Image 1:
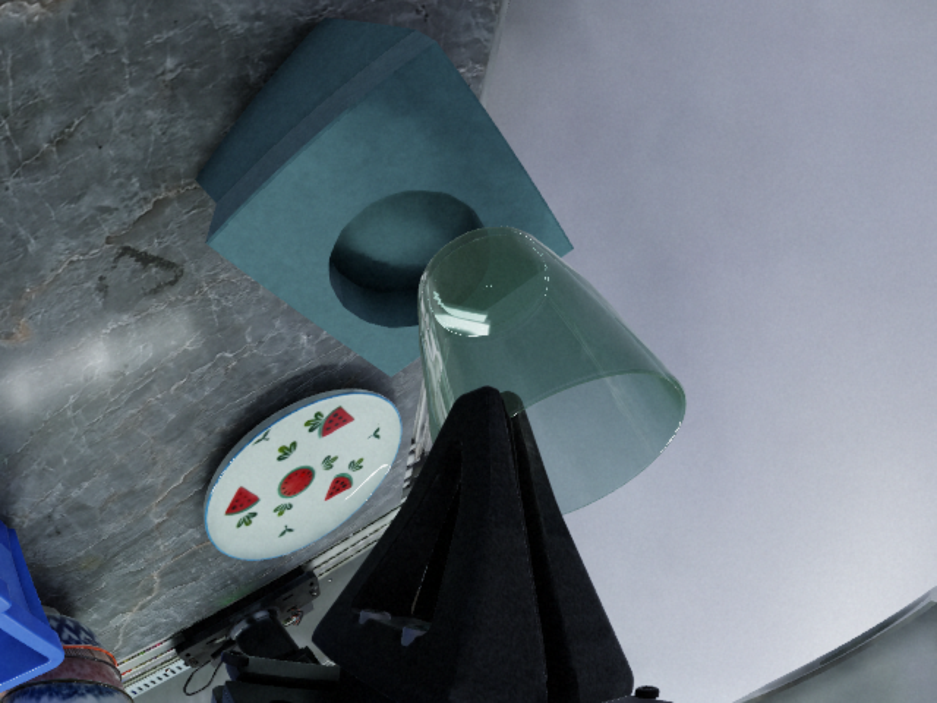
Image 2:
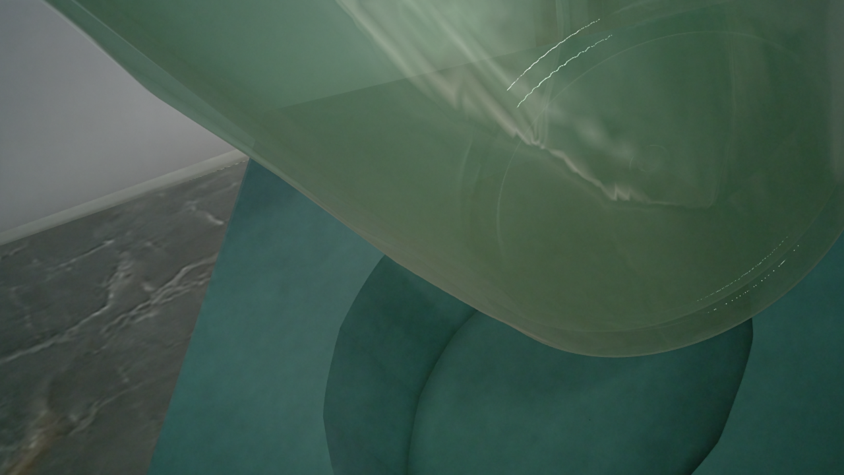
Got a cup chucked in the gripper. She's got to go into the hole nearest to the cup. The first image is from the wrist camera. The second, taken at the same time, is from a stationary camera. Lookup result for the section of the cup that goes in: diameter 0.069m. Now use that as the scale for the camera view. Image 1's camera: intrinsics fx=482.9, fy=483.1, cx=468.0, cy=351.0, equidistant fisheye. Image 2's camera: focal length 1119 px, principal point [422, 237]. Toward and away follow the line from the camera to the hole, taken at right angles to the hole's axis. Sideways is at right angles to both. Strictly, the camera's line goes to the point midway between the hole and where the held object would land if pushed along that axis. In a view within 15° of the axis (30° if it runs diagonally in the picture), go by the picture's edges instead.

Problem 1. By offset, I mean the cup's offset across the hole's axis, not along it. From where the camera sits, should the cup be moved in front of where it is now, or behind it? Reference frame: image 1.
in front
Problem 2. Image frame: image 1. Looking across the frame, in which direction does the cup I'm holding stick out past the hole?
To the right.
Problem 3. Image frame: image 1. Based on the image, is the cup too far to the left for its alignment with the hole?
No
